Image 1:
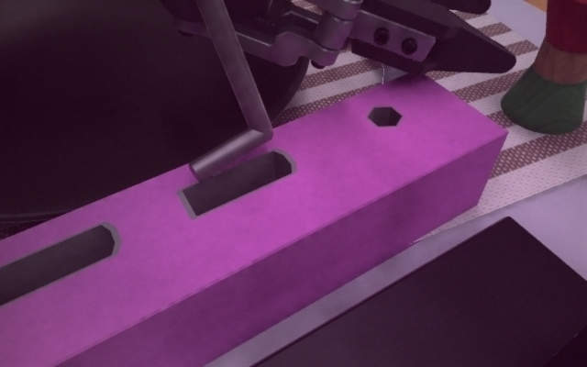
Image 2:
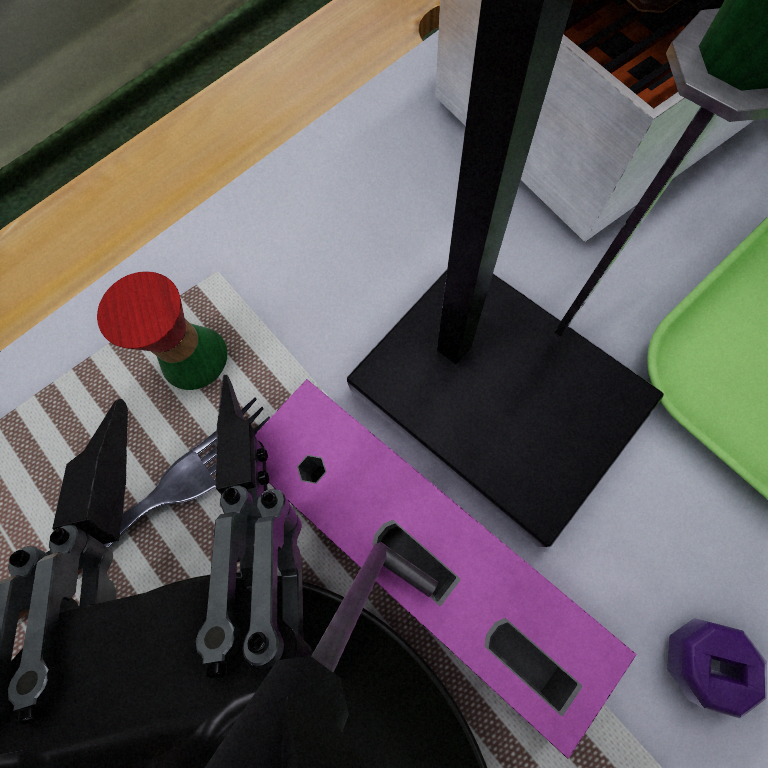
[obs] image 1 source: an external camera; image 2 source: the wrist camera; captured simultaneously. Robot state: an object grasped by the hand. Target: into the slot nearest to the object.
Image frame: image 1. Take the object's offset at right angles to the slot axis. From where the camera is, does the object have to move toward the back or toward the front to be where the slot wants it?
front
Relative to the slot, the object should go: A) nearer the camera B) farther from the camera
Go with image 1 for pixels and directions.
A
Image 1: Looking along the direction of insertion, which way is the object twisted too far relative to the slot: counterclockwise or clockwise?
counterclockwise
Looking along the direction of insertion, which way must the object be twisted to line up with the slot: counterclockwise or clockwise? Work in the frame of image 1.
clockwise
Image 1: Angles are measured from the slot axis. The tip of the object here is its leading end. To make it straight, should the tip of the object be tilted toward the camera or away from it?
The tip should be tilted 16° away from the camera.
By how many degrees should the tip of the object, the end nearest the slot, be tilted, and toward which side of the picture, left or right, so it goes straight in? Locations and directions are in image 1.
12° to the left
